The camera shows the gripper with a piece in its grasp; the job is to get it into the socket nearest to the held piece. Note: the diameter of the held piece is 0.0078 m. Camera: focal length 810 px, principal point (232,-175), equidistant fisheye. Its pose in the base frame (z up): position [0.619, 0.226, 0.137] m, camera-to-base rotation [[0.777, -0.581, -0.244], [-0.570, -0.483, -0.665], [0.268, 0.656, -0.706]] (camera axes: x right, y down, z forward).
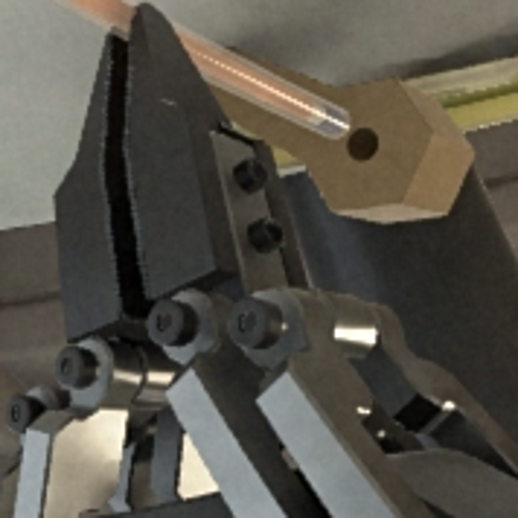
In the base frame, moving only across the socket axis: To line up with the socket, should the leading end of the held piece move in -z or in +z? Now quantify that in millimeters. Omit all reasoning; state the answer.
-z, 5.6 mm

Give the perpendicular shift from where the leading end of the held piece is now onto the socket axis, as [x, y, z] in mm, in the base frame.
[-8.3, 0.0, -5.6]

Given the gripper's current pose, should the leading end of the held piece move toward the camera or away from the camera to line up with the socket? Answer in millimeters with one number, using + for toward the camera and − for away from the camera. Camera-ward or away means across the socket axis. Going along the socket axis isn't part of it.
-9.7

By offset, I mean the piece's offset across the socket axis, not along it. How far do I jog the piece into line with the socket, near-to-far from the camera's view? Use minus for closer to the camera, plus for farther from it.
+9.7 mm

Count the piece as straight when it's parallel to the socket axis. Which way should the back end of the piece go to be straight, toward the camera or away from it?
Toward the camera, by 8°.

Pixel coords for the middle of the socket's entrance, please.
(362,144)

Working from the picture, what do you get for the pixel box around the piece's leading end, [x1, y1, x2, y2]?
[325, 109, 352, 140]

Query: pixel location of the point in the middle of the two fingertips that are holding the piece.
(135,7)

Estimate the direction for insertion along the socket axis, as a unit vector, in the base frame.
[0.00, -1.00, 0.00]

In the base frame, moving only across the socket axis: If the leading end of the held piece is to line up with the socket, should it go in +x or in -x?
-x

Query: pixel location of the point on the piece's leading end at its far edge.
(327,120)

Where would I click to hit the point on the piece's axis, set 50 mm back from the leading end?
(196,54)

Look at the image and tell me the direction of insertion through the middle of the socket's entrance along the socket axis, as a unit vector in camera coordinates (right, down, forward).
[0.57, 0.48, 0.67]

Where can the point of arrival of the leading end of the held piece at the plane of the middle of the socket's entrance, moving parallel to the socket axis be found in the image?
(394,147)

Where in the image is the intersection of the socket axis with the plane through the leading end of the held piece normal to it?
(303,121)

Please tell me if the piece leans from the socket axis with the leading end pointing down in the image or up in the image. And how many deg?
down, 2°

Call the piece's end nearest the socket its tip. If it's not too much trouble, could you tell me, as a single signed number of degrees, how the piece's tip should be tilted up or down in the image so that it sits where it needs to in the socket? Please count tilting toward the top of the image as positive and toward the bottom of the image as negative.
+2°

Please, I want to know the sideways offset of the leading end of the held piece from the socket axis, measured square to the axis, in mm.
10.0 mm

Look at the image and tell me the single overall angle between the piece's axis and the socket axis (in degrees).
9°
